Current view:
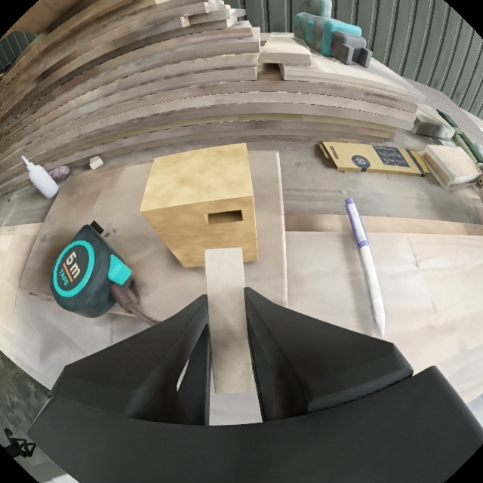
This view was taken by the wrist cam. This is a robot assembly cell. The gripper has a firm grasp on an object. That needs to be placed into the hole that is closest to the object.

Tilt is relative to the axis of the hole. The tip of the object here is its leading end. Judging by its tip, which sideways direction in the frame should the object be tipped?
Right
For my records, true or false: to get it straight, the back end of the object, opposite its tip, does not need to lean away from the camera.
True
